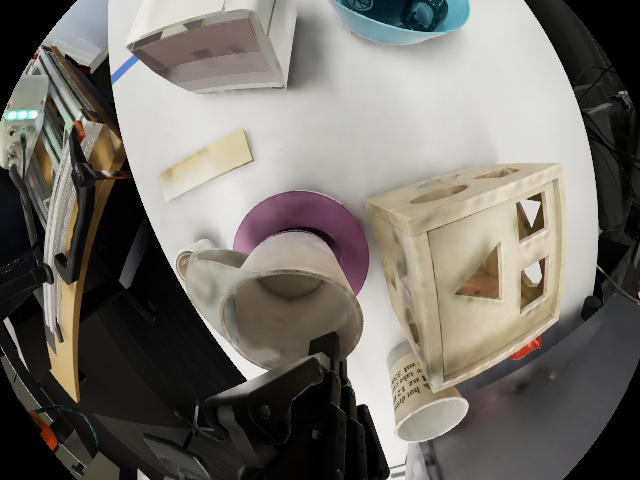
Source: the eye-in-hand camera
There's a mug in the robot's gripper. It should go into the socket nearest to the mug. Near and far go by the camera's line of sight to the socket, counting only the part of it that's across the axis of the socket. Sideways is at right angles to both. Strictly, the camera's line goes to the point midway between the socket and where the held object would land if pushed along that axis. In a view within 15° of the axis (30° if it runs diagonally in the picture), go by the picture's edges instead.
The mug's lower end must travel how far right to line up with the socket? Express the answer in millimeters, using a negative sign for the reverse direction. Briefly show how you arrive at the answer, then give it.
Leading end at (291, 266), socket at (298, 262)
Gap along the axis ≈ 11.4 mm
Pushed straight in, it lands at (292, 262)
Its miss has a component of 5.7 px left
Scale that way ≈ 0.98 px/mm
Offset = 5.7 / 0.98 = 5.8 mm
Final answer: +5.8
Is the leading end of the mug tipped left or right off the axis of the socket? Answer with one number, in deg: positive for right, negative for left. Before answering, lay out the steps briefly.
Leading end at (291, 266)
50 mm back along its center line: (291, 288)
If it were straight, that would be at (282, 287)
The difference has a component of 8.6 px right
At about 1.28 px/mm, that's 8.6 / 1.28 = 6.7 mm
Its back end leans asin(6.7 / 50) = 8° that way, so its leading end points left
Final answer: -8
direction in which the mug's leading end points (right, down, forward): [-0.12, -0.24, 0.96]
